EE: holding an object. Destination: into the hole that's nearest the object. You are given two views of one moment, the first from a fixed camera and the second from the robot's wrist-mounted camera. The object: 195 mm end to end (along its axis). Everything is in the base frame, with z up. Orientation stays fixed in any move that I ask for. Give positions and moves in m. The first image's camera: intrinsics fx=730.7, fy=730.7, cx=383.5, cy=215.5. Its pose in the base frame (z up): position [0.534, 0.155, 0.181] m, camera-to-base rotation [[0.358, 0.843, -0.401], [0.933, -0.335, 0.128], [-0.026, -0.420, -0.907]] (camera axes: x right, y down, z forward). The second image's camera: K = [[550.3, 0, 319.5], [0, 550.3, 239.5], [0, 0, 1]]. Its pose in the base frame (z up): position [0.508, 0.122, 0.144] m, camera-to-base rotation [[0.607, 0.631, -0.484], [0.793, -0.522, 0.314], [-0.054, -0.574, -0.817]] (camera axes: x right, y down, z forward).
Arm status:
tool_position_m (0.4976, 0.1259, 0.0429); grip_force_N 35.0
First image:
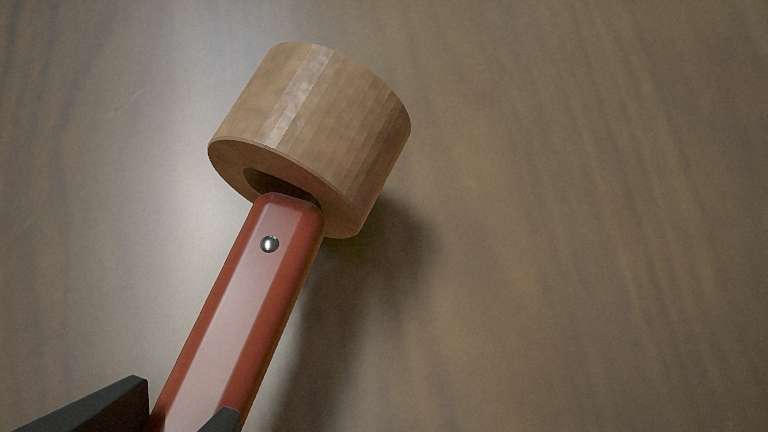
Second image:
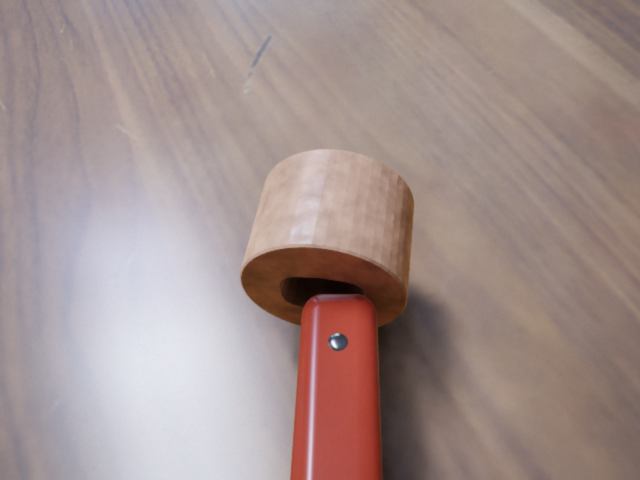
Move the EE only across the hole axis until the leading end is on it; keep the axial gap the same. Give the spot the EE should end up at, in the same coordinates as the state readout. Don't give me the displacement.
(0.4944, 0.1229, 0.0426)
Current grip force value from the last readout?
35.0 N
